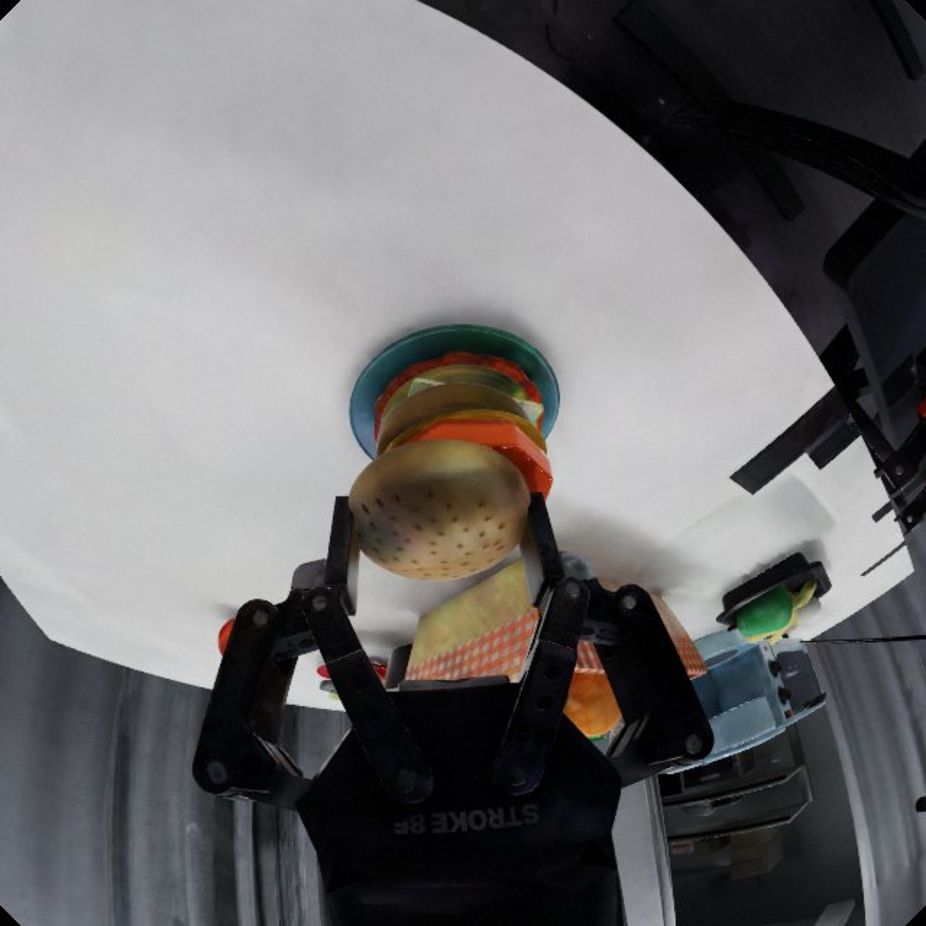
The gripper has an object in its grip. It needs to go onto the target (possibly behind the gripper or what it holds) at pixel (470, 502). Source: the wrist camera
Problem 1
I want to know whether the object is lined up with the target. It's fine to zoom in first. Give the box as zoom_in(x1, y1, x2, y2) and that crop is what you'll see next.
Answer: zoom_in(180, 300, 640, 760)
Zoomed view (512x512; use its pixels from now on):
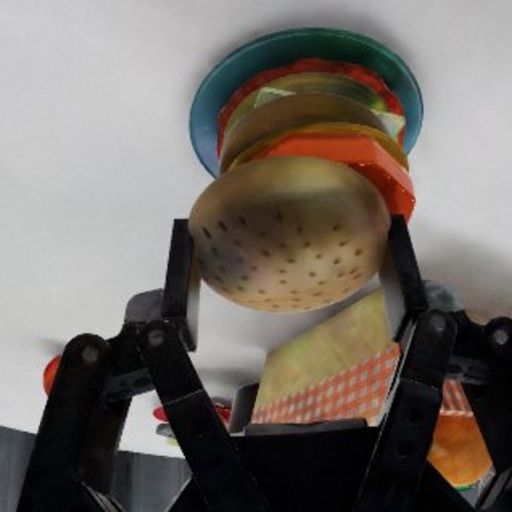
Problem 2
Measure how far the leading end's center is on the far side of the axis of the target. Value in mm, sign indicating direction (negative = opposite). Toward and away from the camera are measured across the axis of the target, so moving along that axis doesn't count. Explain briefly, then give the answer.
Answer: Leading end at (287, 229), target at (324, 225)
Gap along the axis ≈ 3.0 mm
Pushed straight on, it lands at (287, 222)
Its miss has a component of 6.2 px nearer to the camera
Scale that way ≈ 1.74 px/mm
Offset = 6.2 / 1.74 = 3.6 mm
=> -3.6
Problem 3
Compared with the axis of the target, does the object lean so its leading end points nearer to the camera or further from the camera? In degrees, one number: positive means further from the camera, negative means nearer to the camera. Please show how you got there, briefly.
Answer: Leading end at (287, 229)
20 mm back along its center line: (291, 277)
If it were straight, that would be at (291, 280)
The difference has a component of 2.3 px nearer to the camera
At about 1.62 px/mm, that's 2.3 / 1.62 = 1.4 mm
Its tail end leans asin(1.4 / 20) = 4° that way, so its leading end points further from the camera
=> 4
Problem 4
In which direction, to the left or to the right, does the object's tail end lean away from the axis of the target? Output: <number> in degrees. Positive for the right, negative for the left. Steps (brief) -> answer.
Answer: Leading end at (287, 229)
20 mm back along its center line: (291, 277)
If it were straight, that would be at (291, 280)
The difference has a component of 0.2 px to the right
At about 3.17 px/mm, that's 0.2 / 3.17 = 0.1 mm
Its tail end leans asin(0.1 / 20) = 0° that way
=> 0
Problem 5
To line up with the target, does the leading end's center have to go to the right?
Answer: Yes
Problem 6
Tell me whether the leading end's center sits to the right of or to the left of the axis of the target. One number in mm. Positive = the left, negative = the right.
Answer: 12.7
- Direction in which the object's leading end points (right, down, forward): [-0.09, -0.69, 0.72]
